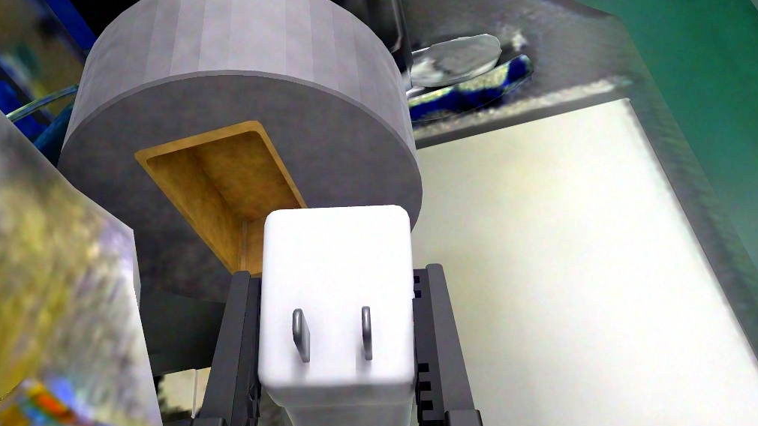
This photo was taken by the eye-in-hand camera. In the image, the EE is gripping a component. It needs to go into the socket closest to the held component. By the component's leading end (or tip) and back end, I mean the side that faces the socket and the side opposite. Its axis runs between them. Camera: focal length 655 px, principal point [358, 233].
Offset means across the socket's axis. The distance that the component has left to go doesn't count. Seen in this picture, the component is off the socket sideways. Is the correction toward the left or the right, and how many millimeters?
Toward the left, 28 mm
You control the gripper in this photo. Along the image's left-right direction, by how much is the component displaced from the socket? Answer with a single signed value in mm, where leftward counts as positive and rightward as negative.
-28 mm
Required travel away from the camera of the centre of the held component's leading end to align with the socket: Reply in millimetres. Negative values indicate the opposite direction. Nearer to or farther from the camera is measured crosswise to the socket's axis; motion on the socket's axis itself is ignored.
16
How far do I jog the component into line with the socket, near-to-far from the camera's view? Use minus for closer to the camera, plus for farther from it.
+16 mm
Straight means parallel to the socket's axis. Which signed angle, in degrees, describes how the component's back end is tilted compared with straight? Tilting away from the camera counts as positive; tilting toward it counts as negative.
+11°
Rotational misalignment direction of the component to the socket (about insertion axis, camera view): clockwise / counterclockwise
clockwise
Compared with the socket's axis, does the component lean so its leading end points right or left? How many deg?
Right, 2 deg
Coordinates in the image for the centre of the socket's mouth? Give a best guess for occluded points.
[246, 213]
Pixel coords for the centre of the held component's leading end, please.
[344, 261]
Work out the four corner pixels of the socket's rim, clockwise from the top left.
[143, 159], [256, 128], [329, 256], [239, 277]
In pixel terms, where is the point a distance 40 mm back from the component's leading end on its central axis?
[346, 412]
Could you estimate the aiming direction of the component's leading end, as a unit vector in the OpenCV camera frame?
[-0.02, -0.89, 0.45]
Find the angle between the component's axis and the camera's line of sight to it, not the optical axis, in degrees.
66 deg
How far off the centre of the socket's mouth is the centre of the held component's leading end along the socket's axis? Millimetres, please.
30 mm
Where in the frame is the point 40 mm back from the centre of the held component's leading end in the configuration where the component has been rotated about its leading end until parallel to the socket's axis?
[355, 402]
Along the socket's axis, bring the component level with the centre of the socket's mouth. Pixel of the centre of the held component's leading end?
[338, 178]
